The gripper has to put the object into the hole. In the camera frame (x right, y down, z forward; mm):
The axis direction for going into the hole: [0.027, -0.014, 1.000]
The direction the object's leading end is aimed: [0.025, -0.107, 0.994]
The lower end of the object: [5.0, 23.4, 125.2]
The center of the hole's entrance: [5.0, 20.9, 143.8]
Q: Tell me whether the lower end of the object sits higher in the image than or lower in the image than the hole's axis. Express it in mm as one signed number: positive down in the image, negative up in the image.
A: 2.2
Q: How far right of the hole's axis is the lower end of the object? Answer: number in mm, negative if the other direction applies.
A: 0.5
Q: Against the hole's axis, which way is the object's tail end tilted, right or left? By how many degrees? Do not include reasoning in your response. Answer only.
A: 0°
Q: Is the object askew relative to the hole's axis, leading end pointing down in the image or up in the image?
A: Up
